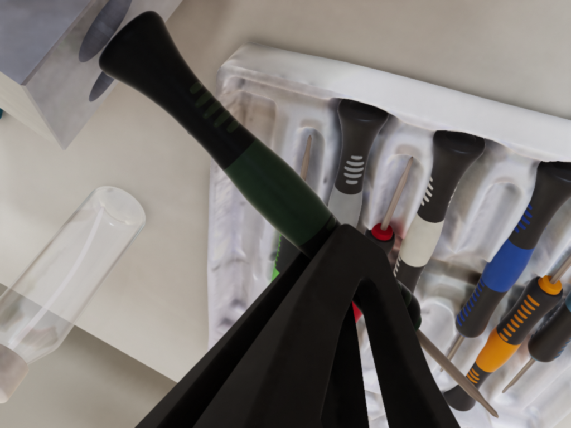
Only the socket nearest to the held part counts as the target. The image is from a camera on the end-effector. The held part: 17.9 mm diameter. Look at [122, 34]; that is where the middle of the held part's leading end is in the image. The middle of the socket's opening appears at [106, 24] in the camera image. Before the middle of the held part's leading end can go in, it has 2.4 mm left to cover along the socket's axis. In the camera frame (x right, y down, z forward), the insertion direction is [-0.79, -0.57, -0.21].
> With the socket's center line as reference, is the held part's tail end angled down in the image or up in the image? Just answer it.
down
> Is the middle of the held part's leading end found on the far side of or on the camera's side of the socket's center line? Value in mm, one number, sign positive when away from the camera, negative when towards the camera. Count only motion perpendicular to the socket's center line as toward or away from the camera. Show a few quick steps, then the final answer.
Leading end at [122, 34], socket at [106, 24]
Gap along the axis ≈ 2.4 mm
Pushed straight in, it lands at [113, 27]
Its miss has a component of 6.7 px away from the camera
Scale that way ≈ 1.19 px/mm
Offset = 6.7 / 1.19 = 5.6 mm
Answer: +5.6
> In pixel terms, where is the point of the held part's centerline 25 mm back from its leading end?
[202, 116]
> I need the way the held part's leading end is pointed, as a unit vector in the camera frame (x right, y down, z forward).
[-0.69, -0.70, -0.20]
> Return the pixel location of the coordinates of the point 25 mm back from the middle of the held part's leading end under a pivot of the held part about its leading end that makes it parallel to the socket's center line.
[214, 102]
